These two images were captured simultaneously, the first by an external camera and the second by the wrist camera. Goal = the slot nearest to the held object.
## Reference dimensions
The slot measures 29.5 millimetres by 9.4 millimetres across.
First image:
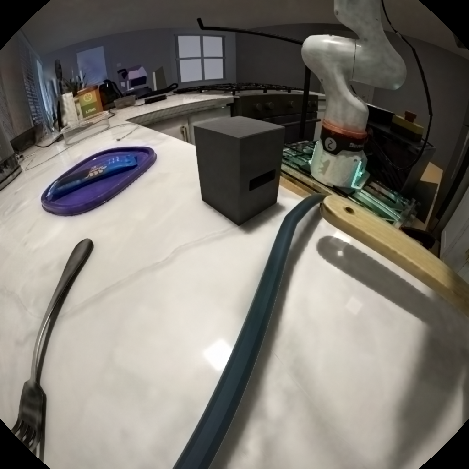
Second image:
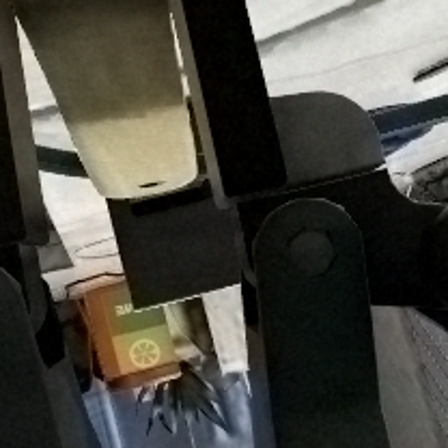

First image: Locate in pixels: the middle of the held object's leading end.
(323, 201)
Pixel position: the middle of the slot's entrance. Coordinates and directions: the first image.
(263, 179)
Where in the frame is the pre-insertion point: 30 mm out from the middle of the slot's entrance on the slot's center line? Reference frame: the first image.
(296, 196)
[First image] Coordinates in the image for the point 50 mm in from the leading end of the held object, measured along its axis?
(387, 239)
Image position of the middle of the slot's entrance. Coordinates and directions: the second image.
(170, 195)
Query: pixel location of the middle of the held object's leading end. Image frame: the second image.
(148, 182)
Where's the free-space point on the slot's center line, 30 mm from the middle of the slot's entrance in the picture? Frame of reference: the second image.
(175, 181)
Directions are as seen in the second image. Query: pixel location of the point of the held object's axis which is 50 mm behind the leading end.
(138, 148)
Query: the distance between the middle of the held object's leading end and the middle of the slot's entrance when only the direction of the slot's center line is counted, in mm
46.4 mm
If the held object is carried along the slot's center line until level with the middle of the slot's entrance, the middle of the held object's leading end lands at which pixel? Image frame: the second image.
(145, 202)
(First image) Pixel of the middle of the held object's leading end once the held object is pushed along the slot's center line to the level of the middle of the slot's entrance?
(271, 175)
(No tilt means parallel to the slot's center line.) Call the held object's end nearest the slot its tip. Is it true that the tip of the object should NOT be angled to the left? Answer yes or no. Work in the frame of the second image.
no
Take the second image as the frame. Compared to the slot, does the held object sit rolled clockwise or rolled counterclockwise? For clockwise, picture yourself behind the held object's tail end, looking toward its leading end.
Clockwise
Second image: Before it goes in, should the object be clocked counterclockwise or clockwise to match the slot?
counterclockwise
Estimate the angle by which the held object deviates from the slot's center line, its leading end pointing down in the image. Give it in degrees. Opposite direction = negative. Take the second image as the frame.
1
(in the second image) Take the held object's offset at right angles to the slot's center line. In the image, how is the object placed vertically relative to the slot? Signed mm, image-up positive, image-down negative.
-2.6 mm
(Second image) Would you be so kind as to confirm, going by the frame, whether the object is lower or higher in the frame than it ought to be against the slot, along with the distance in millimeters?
Lower, 2.6 mm
